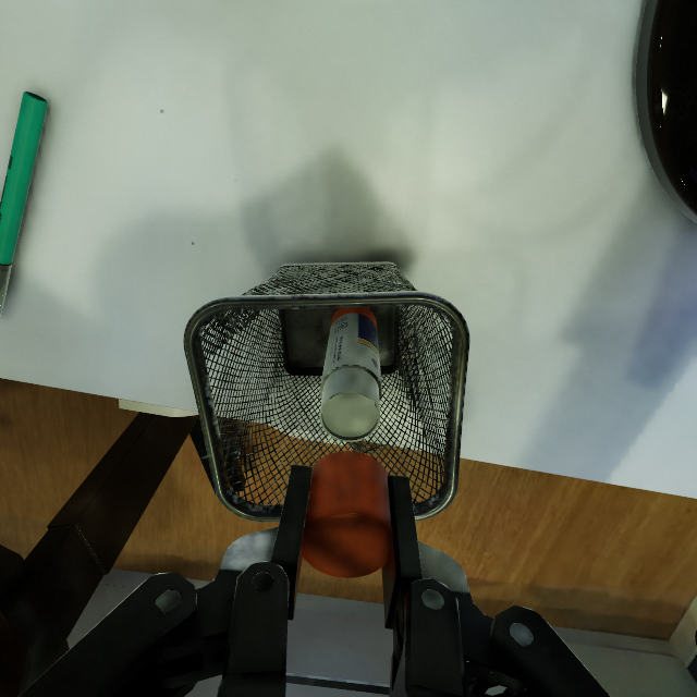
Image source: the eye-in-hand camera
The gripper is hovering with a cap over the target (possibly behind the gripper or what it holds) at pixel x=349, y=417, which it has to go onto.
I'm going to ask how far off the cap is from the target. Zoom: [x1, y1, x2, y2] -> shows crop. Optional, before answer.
[210, 320, 490, 600]
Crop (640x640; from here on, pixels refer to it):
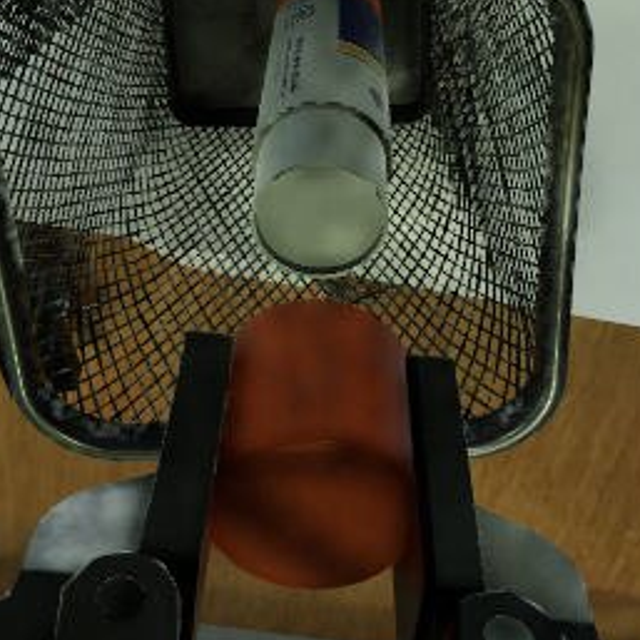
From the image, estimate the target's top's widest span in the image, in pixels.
139 px
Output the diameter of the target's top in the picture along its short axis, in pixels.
115 px
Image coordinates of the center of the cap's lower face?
[316, 374]
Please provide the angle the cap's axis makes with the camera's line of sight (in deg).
42°
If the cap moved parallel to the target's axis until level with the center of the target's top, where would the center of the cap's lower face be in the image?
[321, 246]
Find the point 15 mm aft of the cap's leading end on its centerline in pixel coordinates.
[313, 454]
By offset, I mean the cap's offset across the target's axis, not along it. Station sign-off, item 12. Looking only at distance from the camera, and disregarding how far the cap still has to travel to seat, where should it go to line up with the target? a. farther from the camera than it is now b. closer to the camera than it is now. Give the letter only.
b
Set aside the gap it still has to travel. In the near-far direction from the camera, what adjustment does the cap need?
Move it nearer the camera.
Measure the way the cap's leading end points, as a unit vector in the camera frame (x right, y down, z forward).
[0.02, -0.42, 0.91]
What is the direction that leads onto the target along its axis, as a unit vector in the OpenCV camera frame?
[0.03, -0.42, 0.91]
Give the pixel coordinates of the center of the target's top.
[319, 222]
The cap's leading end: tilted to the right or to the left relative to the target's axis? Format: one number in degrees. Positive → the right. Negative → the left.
0
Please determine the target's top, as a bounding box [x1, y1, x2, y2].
[250, 162, 388, 277]
